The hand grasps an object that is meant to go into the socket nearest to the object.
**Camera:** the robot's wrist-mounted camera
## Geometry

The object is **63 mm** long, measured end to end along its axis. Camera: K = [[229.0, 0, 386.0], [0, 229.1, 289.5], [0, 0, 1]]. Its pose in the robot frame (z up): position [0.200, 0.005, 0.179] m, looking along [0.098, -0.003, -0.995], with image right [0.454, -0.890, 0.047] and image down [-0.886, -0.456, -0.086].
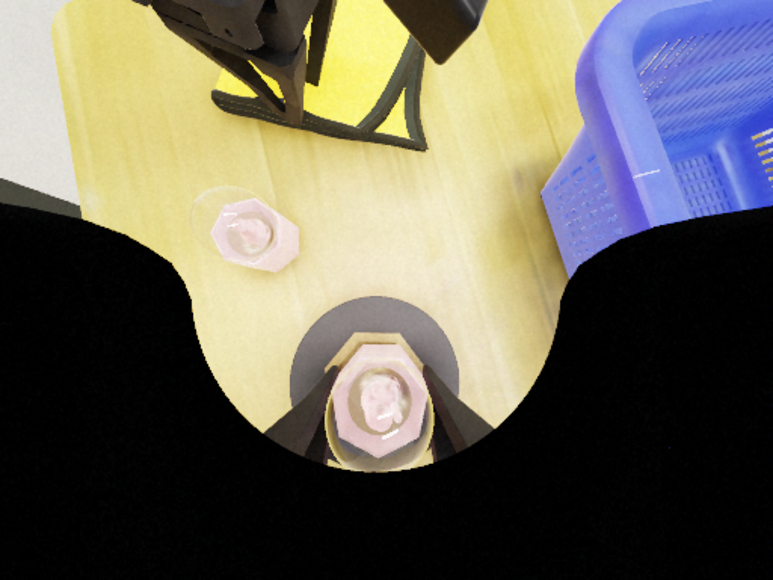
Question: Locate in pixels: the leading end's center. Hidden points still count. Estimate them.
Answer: [380, 384]
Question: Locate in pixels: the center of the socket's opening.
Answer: [375, 381]
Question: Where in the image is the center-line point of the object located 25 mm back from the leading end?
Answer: [380, 397]
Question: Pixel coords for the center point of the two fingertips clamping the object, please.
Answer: [380, 372]
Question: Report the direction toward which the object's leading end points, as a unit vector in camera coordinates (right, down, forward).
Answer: [-0.03, 0.15, 0.99]
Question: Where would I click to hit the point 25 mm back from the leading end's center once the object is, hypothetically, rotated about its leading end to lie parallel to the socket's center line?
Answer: [381, 400]
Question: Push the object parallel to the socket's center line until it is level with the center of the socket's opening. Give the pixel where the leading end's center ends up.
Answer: [380, 381]
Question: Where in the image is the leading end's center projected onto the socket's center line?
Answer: [375, 383]
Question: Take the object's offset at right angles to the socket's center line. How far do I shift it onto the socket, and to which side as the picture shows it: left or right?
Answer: 2.7 mm to the left
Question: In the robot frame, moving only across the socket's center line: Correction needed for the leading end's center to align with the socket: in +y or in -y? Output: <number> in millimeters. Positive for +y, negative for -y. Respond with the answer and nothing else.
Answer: 2.6
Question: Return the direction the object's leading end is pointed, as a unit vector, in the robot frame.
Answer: [-0.05, -0.04, -1.00]
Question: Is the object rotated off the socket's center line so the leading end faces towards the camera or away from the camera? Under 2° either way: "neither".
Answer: Away
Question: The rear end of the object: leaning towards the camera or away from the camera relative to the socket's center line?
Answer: Towards
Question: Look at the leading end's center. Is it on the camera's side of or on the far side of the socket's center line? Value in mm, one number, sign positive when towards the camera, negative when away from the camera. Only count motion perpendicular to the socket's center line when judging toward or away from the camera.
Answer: -0.5
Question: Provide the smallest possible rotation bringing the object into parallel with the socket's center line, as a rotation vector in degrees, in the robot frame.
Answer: [3, -3, 0]
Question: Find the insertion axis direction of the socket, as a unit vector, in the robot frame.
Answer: [0.00, 0.00, -1.00]
